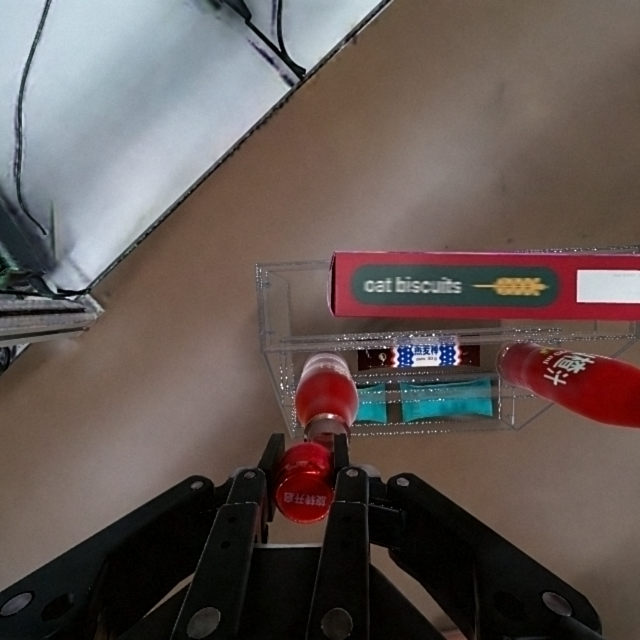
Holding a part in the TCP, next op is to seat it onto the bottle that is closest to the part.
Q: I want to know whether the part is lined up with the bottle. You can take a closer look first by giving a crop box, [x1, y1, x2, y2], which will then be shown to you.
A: [250, 390, 400, 540]
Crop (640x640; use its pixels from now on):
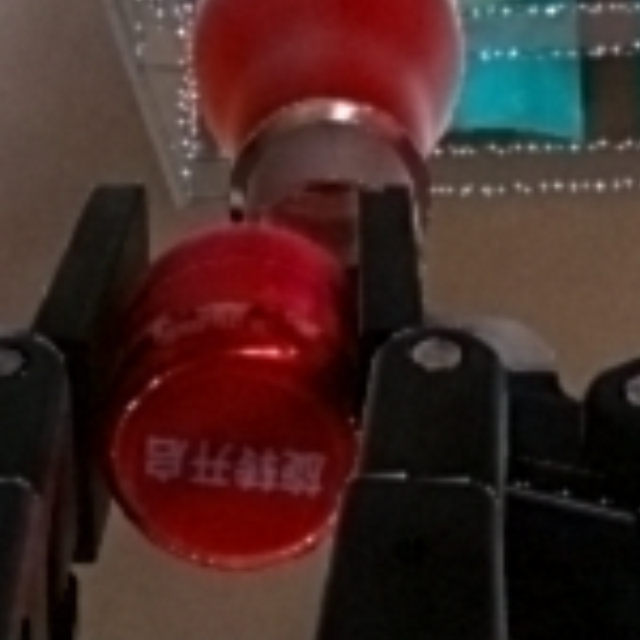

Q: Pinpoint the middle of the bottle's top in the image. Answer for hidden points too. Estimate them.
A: (331,266)

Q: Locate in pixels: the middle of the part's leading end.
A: (245,332)

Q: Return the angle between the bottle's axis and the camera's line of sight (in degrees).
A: 29

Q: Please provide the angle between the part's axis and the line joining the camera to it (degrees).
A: 38

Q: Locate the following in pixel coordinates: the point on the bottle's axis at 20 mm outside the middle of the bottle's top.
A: (333,365)

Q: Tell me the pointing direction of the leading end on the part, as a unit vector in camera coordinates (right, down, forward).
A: [0.01, -0.17, 0.99]

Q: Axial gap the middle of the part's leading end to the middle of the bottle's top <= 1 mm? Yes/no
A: no

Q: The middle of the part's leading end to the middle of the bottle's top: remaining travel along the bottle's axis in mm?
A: 14.6 mm

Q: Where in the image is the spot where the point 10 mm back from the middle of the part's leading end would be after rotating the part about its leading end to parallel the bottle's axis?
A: (239,388)

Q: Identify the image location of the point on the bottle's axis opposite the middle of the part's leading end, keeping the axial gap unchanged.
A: (332,335)

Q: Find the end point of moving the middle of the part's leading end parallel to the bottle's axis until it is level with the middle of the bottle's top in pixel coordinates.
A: (252,263)

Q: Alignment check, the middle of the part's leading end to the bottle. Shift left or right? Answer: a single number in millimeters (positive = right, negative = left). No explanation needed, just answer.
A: 10.0

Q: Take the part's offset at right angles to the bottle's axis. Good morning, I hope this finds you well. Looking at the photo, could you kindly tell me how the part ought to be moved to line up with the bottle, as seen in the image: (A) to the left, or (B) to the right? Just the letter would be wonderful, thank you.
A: B

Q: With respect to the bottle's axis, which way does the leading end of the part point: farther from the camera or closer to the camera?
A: closer

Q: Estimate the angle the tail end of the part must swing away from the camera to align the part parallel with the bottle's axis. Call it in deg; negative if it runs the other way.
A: -6

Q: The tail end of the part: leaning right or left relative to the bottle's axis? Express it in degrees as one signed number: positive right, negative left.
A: 1

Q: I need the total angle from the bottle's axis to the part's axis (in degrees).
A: 6
